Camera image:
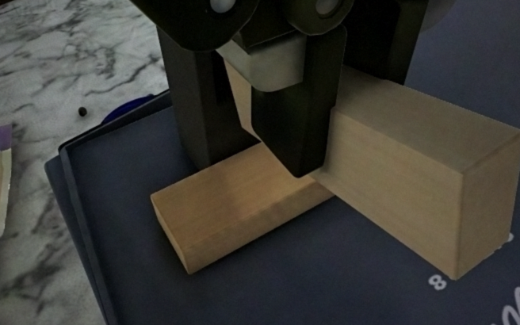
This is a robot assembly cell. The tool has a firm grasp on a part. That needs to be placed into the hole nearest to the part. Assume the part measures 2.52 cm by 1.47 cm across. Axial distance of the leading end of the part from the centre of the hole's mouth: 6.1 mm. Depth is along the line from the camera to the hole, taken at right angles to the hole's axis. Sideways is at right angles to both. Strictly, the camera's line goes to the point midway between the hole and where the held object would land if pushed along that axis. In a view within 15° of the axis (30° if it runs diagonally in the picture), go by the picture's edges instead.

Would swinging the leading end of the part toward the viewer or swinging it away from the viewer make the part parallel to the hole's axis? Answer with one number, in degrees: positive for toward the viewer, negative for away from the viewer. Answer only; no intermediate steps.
12

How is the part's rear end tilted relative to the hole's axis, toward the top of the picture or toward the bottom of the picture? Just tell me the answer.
up

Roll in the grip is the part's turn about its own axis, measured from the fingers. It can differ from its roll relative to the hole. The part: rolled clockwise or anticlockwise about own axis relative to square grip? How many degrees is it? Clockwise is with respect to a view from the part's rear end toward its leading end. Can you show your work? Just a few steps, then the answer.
Across its leading end, its midline runs from (231, 92) to (272, 72)
Square in the fingers, that would run from (231, 90) to (272, 73)
So it's rolled about 5° anticlockwise
=> anticlockwise, 5°

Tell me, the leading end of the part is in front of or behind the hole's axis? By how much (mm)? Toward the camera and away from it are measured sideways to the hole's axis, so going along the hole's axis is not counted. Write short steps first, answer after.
Leading end at (252, 82), hole at (235, 65)
Gap along the axis ≈ 6.1 mm
Pushed straight in, it lands at (241, 71)
Its miss has a component of 8.6 px away from the viewer
Scale that way ≈ 2.34 px/mm
Offset = 8.6 / 2.34 = 3.7 mm
=> behind, 3.7 mm

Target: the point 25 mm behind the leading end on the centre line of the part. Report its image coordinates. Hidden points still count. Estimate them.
(304, 110)

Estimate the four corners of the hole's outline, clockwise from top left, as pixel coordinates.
(208, 36), (256, 18), (258, 89), (217, 107)

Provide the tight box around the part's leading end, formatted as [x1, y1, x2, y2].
[220, 32, 279, 127]

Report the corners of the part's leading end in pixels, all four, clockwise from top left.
(220, 52), (264, 32), (279, 107), (241, 127)

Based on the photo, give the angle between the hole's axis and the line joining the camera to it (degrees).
45°

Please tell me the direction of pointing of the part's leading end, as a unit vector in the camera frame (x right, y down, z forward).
[-0.49, -0.40, 0.78]

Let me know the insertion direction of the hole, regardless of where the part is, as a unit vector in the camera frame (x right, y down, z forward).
[-0.51, -0.60, 0.61]

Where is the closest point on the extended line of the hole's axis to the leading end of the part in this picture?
(246, 75)

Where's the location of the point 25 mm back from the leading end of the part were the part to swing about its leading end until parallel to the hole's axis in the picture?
(303, 131)
